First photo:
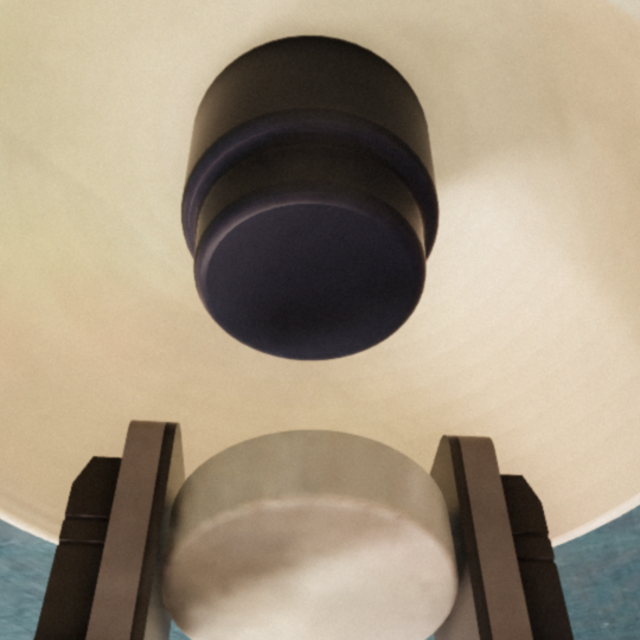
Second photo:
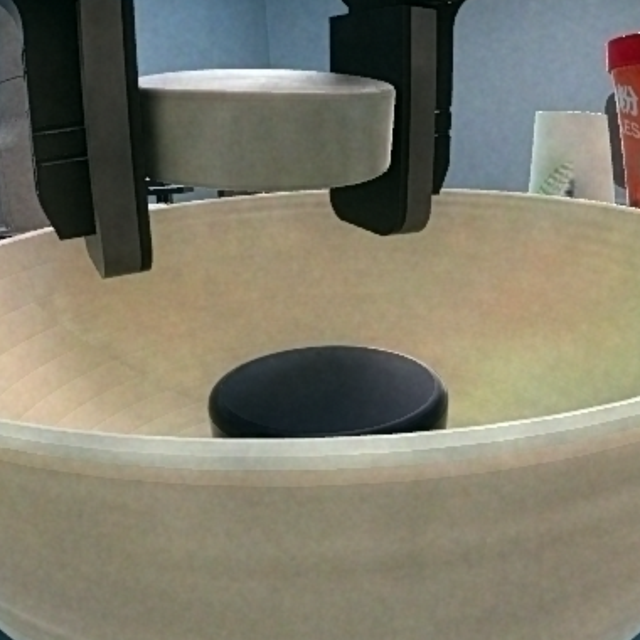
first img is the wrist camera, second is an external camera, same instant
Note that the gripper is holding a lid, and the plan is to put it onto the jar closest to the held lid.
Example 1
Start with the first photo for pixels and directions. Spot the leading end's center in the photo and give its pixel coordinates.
(309, 529)

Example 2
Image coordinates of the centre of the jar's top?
(310, 289)

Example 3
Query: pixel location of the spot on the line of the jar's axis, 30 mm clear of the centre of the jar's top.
(309, 458)

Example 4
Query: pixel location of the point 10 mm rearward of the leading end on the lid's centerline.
(310, 584)

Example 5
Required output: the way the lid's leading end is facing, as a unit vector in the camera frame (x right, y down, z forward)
[-0.02, -0.73, 0.68]

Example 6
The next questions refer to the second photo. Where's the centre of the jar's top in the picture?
(327, 381)

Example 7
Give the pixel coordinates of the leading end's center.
(257, 157)

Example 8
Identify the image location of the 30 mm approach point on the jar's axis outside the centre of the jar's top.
(316, 166)

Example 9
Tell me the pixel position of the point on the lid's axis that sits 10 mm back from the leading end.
(258, 93)

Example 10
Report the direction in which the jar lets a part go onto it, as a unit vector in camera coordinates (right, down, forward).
[0.08, 0.94, 0.33]

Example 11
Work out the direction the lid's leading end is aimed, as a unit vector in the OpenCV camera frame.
[-0.01, 0.86, 0.50]

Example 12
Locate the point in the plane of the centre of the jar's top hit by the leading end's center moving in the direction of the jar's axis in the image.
(272, 350)

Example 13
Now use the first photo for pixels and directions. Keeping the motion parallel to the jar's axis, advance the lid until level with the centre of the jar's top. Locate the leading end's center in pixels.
(310, 363)

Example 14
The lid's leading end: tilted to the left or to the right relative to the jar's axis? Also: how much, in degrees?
0.6° left

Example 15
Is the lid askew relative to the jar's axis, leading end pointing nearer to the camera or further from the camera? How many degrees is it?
12.2° further

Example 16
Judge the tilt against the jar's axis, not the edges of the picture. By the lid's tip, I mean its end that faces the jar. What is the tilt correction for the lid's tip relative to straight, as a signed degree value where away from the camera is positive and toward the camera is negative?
-12.2°

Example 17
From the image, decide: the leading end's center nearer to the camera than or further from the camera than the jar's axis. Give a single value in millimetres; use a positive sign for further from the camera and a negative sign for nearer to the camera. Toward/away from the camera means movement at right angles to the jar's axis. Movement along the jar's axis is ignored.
+16.6

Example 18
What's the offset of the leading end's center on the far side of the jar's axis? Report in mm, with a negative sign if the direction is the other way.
+16.6

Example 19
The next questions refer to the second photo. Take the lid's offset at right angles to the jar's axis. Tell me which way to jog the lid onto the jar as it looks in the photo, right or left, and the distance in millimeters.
Right, 8.1 millimeters
